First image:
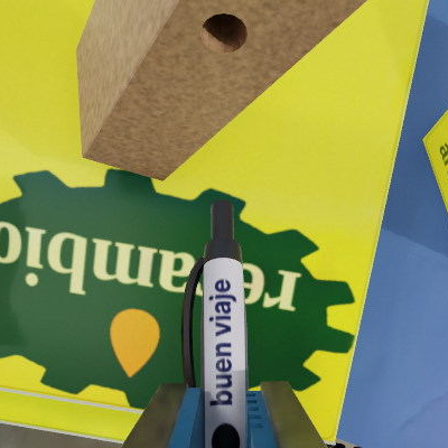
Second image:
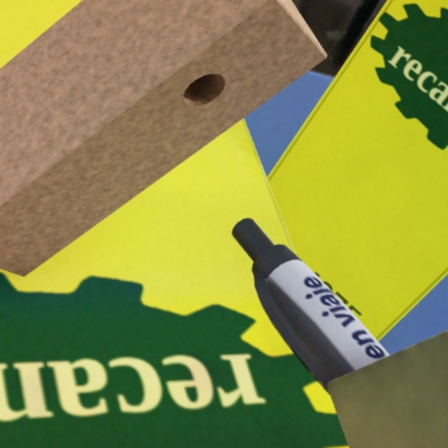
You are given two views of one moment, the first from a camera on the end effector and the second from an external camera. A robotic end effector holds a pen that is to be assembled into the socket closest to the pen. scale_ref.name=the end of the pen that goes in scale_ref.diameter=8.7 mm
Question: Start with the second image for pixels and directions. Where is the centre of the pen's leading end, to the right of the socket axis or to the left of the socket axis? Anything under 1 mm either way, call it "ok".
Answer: Left
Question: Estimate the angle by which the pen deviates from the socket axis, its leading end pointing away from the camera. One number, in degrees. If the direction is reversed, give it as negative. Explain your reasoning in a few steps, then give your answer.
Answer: If it were straight, the pen would be seen about 64° from end-on
It's seen about 54° from end-on
Its tail end leans 64 - 54 = 10° nearer to the camera, so its leading end points further from the camera
So: 10
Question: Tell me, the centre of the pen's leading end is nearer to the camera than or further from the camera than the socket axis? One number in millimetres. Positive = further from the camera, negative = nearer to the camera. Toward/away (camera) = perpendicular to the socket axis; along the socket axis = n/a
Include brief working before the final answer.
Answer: The second image: leading end at (243, 228), socket at (204, 90)
The first image: leading end at (222, 206), socket at (224, 34)
Let g be the gap along the axis, d the offset away from the second image's camera, and s the offset to the right in the second image
s ≈ -6.2 mm
In the second image it looks 27.2 mm out along the axis: 0.82 g + 0.57 d + 0.01 s = 27.2
In the first image it looks -0.5 mm across the axis (right is positive): 0.67 d + 0.74 s = -0.5
Solving: g = 29.0 mm, d = 6.1 mm
So: 6.1
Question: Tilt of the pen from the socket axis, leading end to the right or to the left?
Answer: Left
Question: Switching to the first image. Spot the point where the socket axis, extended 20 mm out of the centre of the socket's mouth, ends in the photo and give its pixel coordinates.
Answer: (224, 144)
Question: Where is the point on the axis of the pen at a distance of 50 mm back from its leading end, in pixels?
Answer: (225, 417)
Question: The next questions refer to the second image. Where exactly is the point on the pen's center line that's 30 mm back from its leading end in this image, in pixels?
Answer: (331, 334)
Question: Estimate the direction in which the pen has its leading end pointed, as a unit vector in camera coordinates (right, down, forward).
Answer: [-0.46, -0.63, 0.63]
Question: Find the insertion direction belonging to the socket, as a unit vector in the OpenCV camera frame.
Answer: [-0.37, -0.80, 0.47]
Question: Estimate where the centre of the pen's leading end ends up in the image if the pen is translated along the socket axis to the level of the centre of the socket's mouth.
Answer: (186, 119)
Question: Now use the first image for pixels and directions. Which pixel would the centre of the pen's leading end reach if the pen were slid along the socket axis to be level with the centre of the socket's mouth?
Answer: (221, 67)
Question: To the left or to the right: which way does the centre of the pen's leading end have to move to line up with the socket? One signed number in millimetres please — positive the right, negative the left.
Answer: 0.4
